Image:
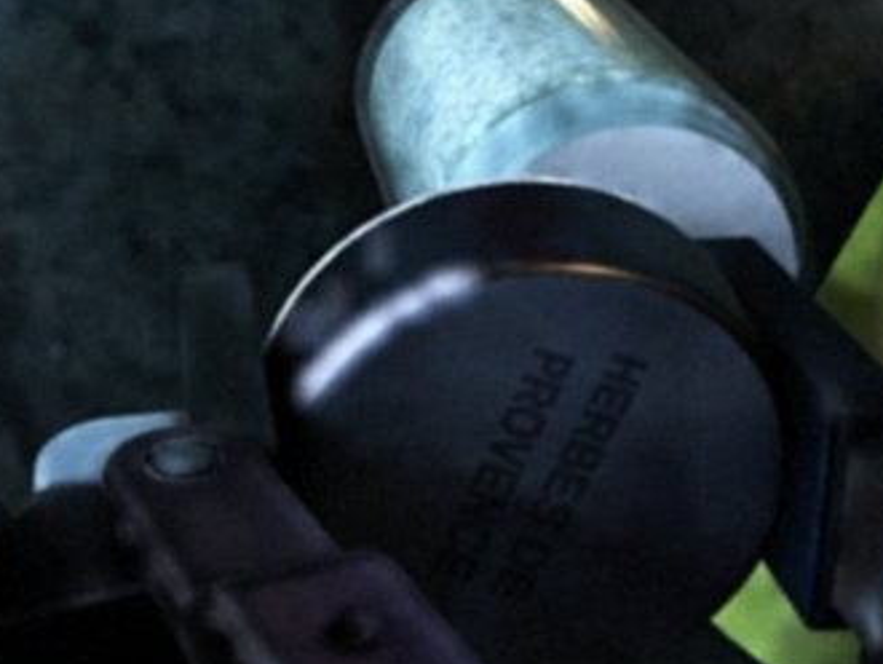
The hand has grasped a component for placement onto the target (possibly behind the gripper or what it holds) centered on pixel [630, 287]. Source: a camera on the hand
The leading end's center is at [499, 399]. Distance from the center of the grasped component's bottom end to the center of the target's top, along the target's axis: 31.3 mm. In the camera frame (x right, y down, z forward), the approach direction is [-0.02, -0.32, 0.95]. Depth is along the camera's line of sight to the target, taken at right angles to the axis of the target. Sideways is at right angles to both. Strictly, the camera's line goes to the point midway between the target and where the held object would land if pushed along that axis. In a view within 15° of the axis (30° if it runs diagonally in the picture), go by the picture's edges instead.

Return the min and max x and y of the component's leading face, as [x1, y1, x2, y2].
[254, 174, 746, 597]
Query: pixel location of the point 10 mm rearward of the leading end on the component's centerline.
[521, 463]
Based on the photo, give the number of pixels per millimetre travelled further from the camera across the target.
8.4
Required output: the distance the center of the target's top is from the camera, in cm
19.1 cm
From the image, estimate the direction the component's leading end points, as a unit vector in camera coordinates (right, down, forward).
[-0.02, -0.43, 0.90]
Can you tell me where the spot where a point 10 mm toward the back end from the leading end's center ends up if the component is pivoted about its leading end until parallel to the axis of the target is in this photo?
[521, 450]
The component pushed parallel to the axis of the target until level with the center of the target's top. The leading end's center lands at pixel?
[446, 272]
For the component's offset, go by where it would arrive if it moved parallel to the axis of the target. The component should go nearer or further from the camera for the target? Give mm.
Further, 11.7 mm.
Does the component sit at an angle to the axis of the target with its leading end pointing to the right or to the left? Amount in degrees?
Right, 3°
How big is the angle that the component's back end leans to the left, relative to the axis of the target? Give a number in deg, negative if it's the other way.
3
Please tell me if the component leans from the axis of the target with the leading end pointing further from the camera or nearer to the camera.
Nearer
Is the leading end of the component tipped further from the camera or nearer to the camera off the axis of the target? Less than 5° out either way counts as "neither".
Nearer
